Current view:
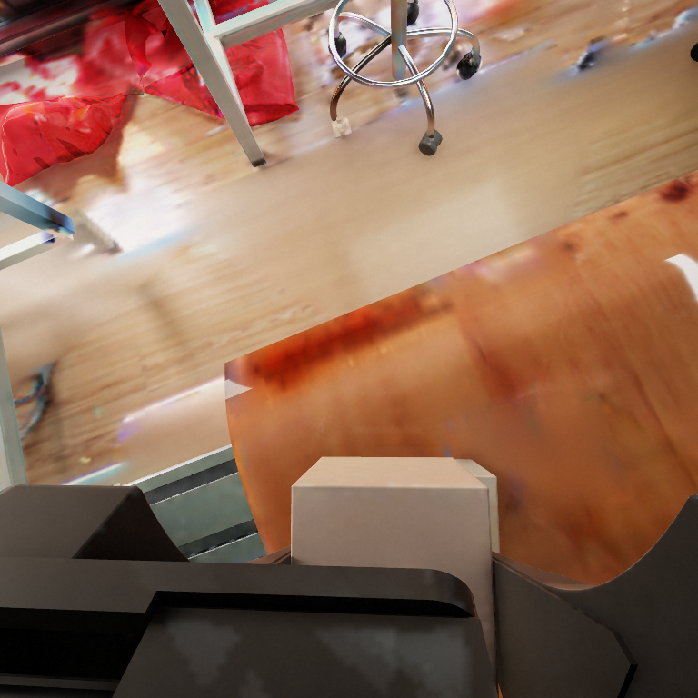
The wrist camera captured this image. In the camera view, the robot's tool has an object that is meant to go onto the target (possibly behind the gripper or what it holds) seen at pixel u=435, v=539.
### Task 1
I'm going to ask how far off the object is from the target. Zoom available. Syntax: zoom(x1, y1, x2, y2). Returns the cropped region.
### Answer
zoom(170, 338, 530, 698)
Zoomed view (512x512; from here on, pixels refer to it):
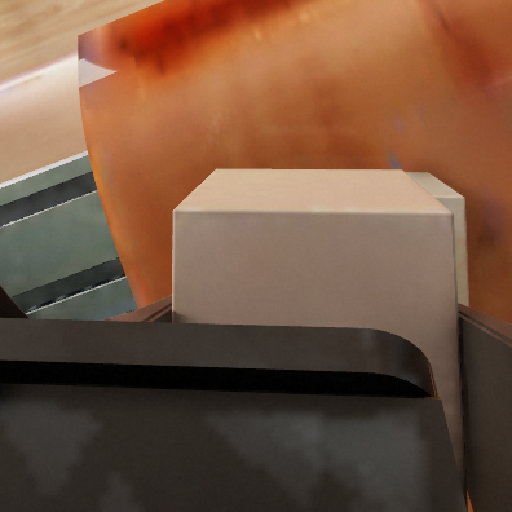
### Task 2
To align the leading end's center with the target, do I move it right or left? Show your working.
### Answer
Leading end at (309, 266), target at (377, 286)
Gap along the axis ≈ 17.2 mm
Pushed straight on, it lands at (309, 251)
Its miss has a component of 60.0 px left
Scale that way ≈ 3.0 px/mm
Offset = 60.0 / 3.0 = 20.0 mm
Final answer: Right
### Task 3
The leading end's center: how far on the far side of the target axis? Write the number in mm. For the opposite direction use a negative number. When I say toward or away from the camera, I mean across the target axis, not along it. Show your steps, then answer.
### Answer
Leading end at (309, 266), target at (377, 286)
Gap along the axis ≈ 17.2 mm
Pushed straight on, it lands at (309, 251)
Its miss has a component of 45.9 px toward the camera
Scale that way ≈ 3.16 px/mm
Offset = 45.9 / 3.16 = 14.5 mm
Final answer: -14.5
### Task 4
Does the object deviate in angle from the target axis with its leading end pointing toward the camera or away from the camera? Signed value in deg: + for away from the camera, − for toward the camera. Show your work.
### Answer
If it were straight, the object would be seen about 16° from end-on
It's seen about 17° from end-on
Its tail end leans 17 - 16 = 1° away from the camera, so its leading end points toward the camera
Final answer: -1
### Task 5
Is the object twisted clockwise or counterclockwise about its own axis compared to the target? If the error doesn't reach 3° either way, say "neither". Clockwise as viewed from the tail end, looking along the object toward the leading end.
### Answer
neither
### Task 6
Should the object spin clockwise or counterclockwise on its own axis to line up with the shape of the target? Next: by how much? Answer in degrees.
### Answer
Clockwise, 1°
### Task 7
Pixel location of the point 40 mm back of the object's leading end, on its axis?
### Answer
(311, 319)
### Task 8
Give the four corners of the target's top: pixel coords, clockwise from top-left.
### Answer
(287, 192), (466, 196), (474, 388), (287, 377)
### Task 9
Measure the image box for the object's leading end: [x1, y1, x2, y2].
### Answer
[215, 168, 410, 372]
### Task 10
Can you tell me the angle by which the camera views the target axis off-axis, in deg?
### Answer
19°
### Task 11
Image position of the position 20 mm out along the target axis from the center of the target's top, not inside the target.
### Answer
(385, 309)
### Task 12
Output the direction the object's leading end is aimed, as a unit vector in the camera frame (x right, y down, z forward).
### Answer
[0.08, 0.12, 0.99]
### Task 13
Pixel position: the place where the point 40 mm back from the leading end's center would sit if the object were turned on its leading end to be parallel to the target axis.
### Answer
(310, 318)
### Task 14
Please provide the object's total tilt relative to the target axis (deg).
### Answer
1°
